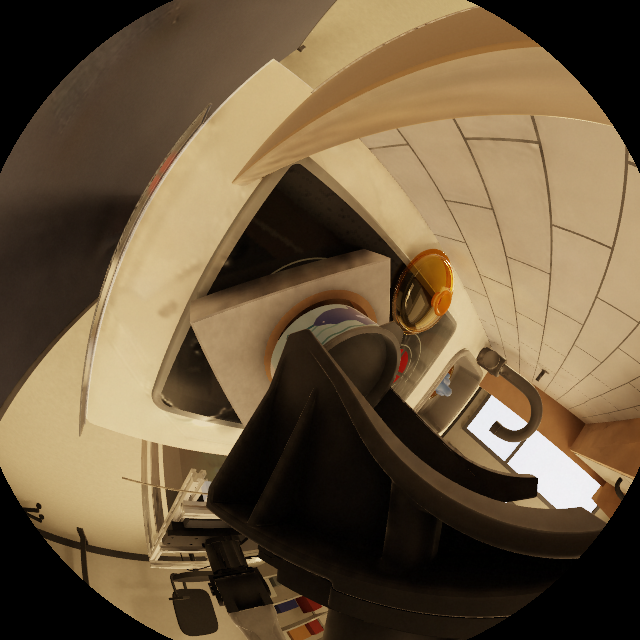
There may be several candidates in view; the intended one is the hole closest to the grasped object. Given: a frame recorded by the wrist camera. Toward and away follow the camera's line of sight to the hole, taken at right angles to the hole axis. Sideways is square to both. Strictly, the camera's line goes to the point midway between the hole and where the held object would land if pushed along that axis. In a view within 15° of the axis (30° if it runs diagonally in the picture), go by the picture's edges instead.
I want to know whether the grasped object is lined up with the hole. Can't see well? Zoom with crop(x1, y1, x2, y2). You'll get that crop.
crop(160, 200, 410, 450)
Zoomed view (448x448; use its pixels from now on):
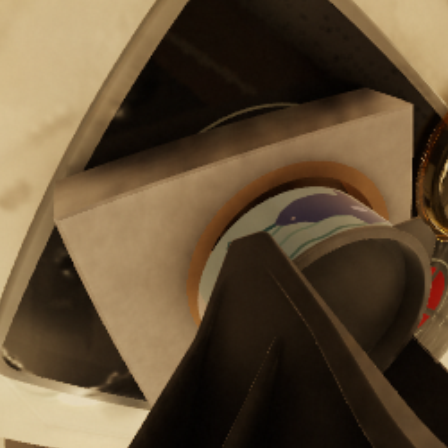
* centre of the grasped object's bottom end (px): (294, 281)
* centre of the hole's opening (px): (298, 269)
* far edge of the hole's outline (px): (338, 315)
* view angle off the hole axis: 45 deg
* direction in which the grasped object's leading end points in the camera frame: [-0.47, -0.42, 0.78]
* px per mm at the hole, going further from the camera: 2.1
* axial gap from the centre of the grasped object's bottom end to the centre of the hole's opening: 8 mm
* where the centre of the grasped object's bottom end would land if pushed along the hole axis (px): (283, 267)
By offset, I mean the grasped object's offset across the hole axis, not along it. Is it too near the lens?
Yes
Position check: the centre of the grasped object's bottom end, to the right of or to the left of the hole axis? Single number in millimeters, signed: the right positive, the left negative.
-3
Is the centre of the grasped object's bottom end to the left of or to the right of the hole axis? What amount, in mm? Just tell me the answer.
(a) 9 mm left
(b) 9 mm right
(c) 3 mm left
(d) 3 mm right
c
